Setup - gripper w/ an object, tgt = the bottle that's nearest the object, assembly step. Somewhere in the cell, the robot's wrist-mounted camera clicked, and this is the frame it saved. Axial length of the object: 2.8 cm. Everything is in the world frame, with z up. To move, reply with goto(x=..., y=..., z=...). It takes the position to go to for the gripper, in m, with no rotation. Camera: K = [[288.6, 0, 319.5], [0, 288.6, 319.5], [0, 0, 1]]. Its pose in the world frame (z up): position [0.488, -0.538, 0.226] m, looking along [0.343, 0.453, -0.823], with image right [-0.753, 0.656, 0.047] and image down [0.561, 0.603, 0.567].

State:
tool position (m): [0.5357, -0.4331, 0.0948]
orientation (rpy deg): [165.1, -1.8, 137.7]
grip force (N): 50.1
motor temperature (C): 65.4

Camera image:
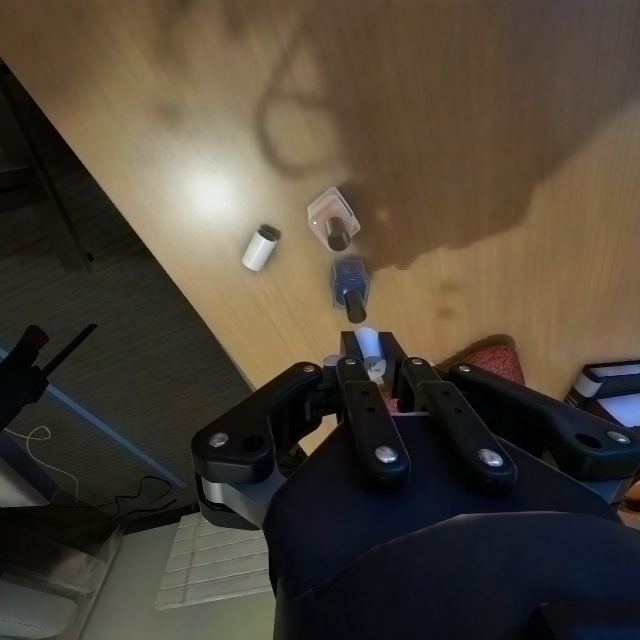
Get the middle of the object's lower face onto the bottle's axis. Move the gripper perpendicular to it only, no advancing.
goto(x=0.5353, y=-0.4348, z=0.0948)
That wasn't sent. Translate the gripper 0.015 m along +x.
goto(x=0.5507, y=-0.4331, z=0.0948)
